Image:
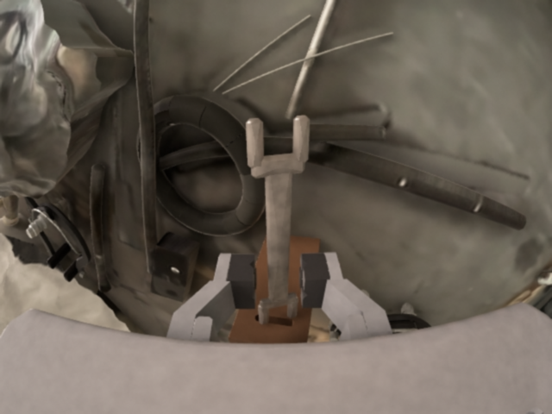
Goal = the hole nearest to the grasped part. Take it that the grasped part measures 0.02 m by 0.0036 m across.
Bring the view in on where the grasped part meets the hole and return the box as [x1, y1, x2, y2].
[190, 200, 360, 370]
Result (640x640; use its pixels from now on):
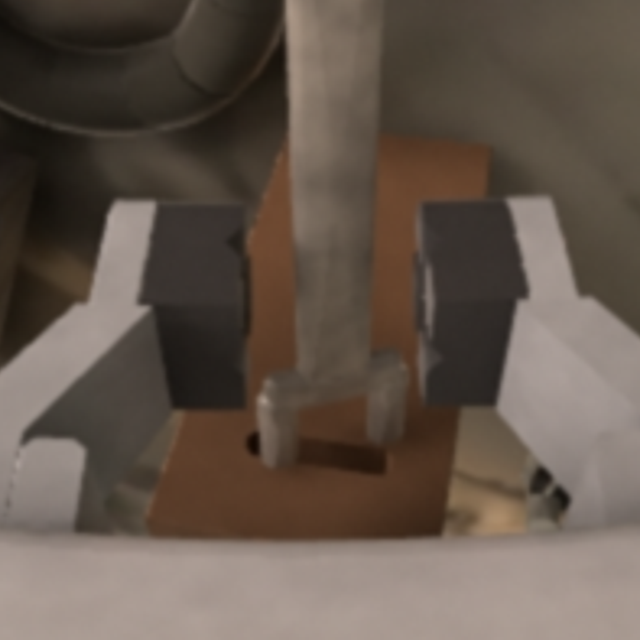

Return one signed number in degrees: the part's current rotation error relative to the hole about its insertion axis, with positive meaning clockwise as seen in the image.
-27

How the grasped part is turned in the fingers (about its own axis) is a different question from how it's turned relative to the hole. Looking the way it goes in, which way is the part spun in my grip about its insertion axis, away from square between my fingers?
Counterclockwise

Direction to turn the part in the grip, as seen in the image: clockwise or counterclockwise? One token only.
clockwise

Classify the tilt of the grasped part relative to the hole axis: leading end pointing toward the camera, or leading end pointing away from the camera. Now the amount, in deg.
0°

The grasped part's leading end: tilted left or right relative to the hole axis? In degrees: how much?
1° left

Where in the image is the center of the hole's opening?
(319, 452)

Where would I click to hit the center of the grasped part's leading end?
(333, 449)

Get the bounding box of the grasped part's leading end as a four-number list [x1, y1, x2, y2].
[262, 427, 402, 472]

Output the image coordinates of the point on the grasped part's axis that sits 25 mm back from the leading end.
(333, 335)

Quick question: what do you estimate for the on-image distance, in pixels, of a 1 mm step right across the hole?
7.2

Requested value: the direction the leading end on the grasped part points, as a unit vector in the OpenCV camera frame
[0.00, 0.85, 0.53]

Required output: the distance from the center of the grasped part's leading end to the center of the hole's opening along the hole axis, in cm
0.1

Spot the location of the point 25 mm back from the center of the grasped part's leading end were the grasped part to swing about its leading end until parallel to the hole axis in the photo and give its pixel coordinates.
(331, 336)

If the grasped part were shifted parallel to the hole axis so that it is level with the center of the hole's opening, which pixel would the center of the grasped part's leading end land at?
(333, 452)
